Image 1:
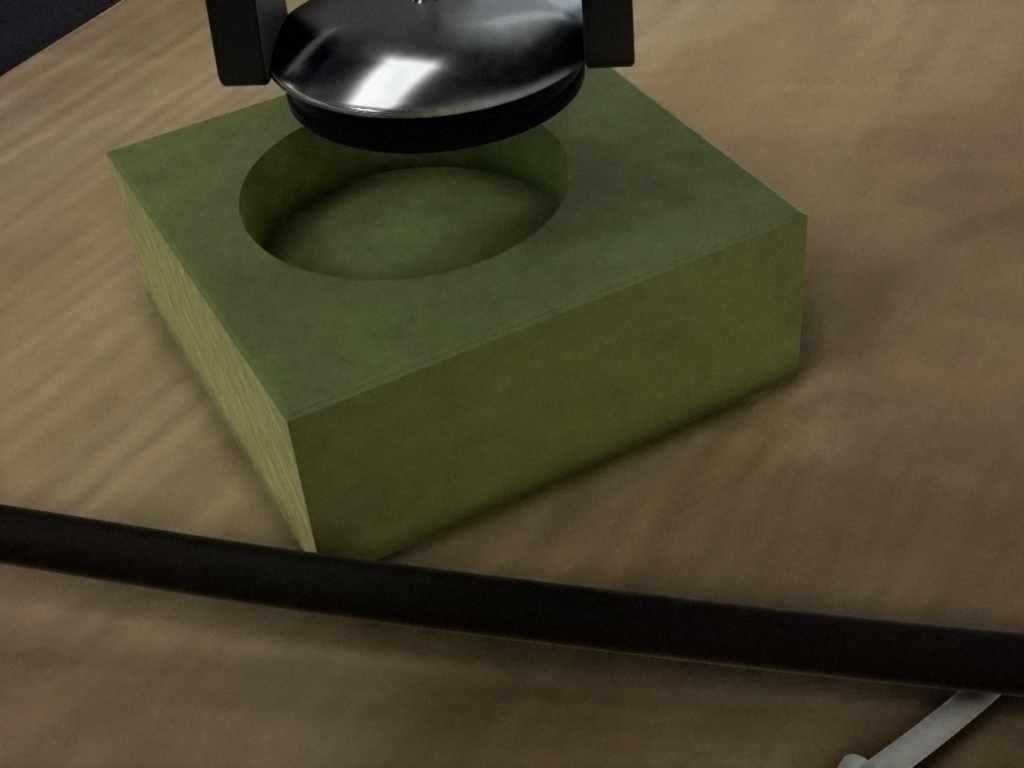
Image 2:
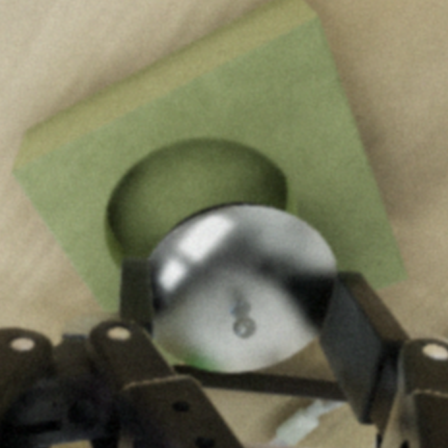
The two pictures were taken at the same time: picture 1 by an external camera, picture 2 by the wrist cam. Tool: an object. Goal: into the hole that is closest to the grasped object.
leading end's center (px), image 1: [436, 80]
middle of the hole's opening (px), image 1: [404, 180]
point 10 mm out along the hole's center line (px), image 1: [397, 128]
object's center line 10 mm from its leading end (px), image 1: [429, 20]
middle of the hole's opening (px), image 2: [199, 227]
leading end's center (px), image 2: [232, 280]
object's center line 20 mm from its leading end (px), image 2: [243, 323]
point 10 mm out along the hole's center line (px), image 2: [202, 245]
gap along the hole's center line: 20 mm
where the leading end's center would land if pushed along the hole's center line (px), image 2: [224, 241]
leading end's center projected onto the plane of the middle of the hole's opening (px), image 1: [449, 192]
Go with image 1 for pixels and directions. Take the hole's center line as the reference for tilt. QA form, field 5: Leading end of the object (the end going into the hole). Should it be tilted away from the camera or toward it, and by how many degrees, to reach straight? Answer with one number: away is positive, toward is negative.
2.4°
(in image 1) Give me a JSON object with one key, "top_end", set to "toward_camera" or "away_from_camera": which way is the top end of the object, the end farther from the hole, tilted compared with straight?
{"top_end": "away_from_camera"}
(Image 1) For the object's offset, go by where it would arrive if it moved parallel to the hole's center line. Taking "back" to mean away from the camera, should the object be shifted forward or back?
back
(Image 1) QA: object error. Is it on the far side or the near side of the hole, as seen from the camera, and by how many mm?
Near side, 5 mm
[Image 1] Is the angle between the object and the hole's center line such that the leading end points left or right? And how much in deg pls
left, 0.5°
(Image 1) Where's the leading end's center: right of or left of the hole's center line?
right
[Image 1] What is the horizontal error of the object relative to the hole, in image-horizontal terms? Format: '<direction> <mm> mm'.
right 7 mm
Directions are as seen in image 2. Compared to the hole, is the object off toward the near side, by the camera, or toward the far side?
Toward the far side, 6 mm.
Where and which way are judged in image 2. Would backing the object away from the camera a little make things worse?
Yes
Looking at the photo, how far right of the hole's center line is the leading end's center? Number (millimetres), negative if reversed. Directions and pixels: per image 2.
6
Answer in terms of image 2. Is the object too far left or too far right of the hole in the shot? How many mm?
Right, 6 mm
